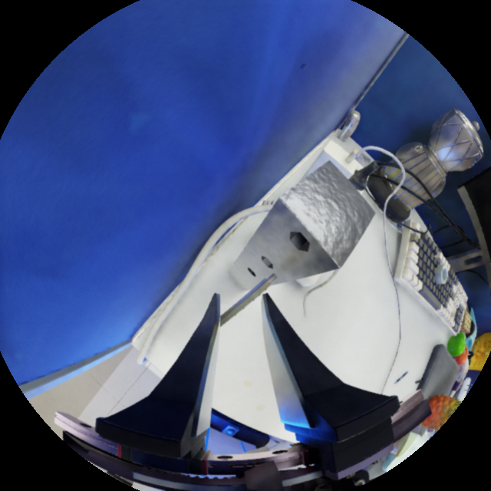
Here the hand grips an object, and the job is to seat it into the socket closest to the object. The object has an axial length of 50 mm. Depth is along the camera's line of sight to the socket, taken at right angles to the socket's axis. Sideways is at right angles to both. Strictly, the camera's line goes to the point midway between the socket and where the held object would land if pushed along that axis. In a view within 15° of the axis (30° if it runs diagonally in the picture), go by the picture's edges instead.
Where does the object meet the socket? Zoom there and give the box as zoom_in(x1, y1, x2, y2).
zoom_in(210, 240, 310, 340)
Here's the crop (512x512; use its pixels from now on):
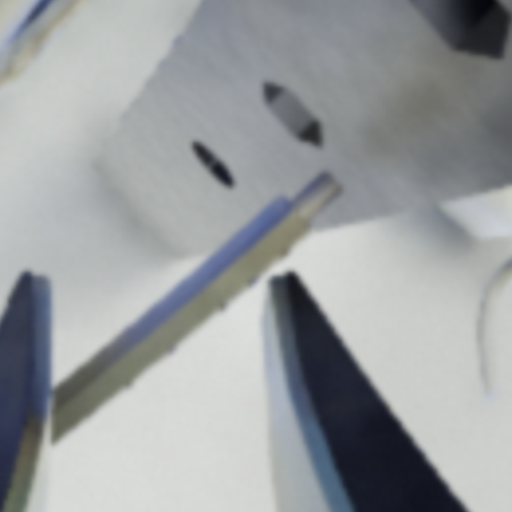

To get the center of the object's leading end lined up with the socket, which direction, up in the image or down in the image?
up

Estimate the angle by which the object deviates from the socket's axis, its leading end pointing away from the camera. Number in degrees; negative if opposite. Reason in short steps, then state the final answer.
If it were straight, the object would be seen about 71° from end-on
It's seen about 88° from end-on
Its back end leans 88 - 71 = 17° away from the camera, so its leading end points towards the camera
=> -17

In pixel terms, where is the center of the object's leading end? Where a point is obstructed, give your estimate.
[334, 179]

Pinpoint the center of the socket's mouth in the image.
[292, 114]

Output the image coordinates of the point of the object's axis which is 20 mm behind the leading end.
[189, 307]

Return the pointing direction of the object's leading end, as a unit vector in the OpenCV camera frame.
[0.74, -0.67, 0.01]

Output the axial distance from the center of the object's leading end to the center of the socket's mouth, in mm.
2.2

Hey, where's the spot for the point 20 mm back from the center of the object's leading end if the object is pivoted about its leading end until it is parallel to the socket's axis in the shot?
[194, 314]

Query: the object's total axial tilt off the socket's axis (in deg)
18
